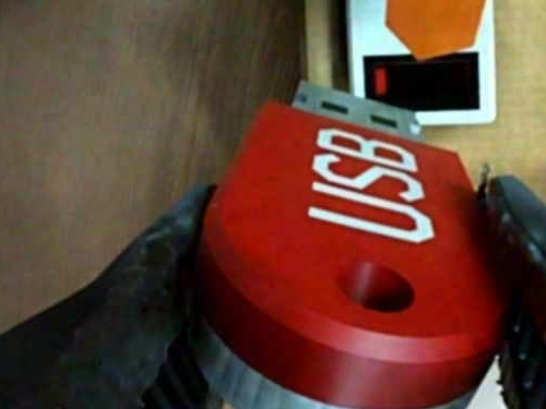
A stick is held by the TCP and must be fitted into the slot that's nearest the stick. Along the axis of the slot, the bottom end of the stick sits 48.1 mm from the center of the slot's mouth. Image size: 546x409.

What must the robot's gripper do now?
Swing the stick's back end 8° left and 7° up in the image, pivoting on its leading end. Twist it 20° counterclockwise, as seen from its back end. Shift the stick 18.3 mm right and 3.2 mm up in the image. Then slide it straight in.
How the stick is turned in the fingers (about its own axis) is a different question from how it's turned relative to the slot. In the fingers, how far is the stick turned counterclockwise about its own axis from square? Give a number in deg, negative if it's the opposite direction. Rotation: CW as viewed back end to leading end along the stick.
-18
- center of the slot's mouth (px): x=421, y=82
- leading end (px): x=352, y=115
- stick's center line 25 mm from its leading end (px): x=352, y=147
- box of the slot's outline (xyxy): [367, 56, 475, 108]
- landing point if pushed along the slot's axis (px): x=372, y=90
